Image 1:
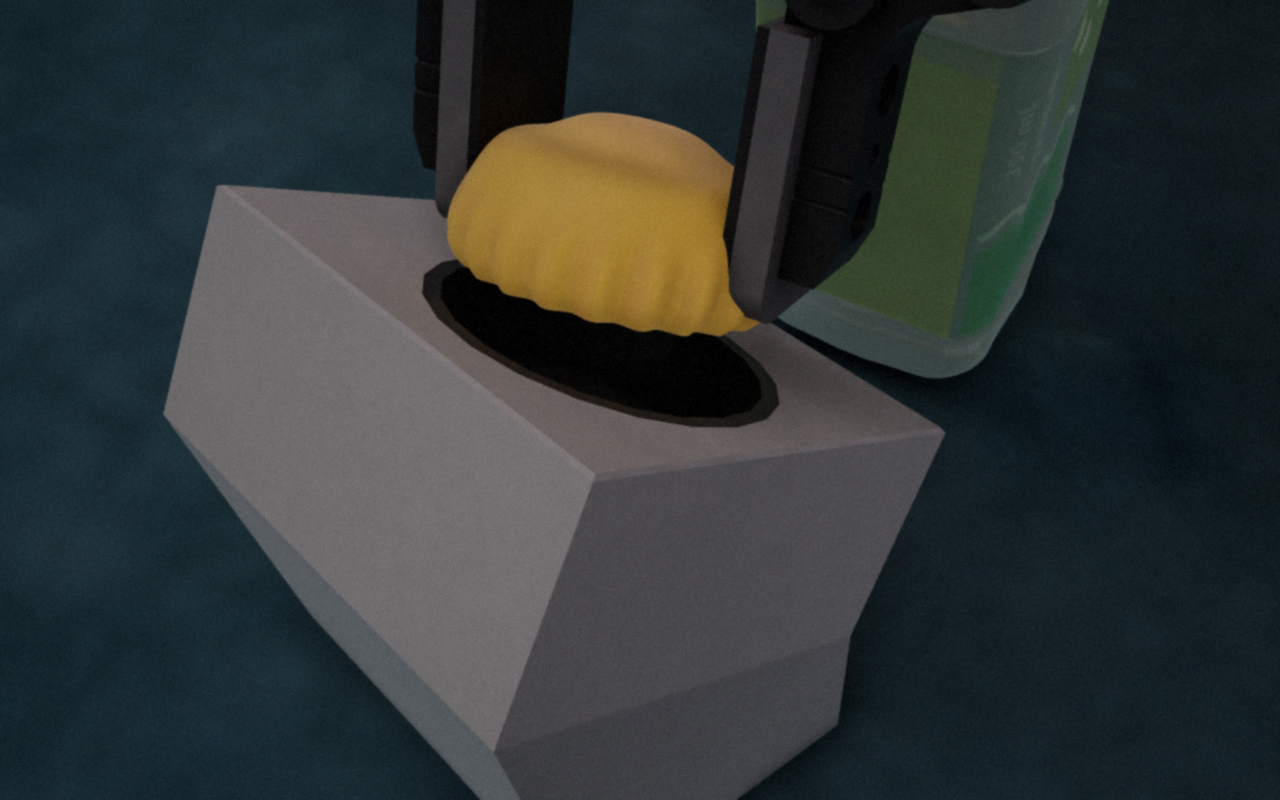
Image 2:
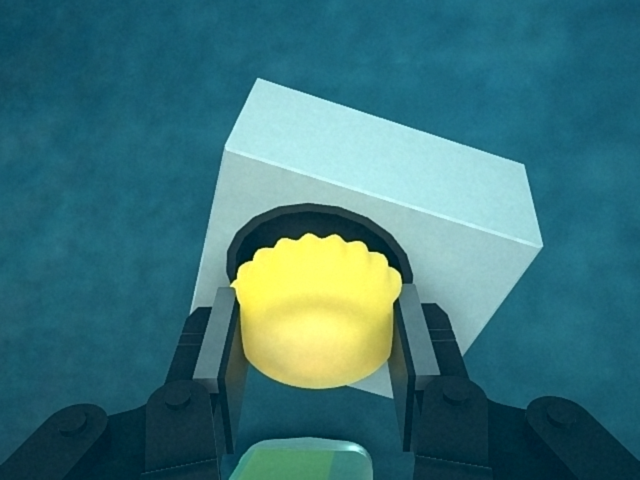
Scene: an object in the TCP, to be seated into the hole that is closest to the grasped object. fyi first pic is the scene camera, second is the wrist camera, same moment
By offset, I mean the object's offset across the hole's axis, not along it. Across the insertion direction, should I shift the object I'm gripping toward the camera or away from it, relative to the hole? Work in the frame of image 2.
I should shift it away from the camera.
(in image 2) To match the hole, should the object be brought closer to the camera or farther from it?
Farther
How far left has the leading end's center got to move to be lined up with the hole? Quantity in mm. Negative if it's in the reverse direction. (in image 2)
0.6
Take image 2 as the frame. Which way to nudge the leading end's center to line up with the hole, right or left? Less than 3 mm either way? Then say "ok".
ok
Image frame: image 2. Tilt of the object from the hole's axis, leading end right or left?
left
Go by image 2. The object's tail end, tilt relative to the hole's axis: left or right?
right
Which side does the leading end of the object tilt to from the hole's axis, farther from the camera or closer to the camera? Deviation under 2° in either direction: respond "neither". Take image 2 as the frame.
neither
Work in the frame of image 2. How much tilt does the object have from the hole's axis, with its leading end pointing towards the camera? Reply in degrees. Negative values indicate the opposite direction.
-1
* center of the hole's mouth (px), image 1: (604, 335)
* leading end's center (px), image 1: (609, 285)
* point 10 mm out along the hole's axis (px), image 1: (626, 271)
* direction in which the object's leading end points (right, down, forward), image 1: [-0.21, 0.93, 0.31]
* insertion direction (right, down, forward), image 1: [-0.33, 0.88, 0.35]
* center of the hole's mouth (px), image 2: (318, 278)
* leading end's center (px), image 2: (317, 293)
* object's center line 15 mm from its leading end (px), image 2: (317, 336)
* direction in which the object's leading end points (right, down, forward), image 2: [0.00, -0.64, 0.76]
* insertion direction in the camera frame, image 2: [0.13, -0.64, 0.76]
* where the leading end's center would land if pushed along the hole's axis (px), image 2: (321, 274)
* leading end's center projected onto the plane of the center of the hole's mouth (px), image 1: (592, 334)
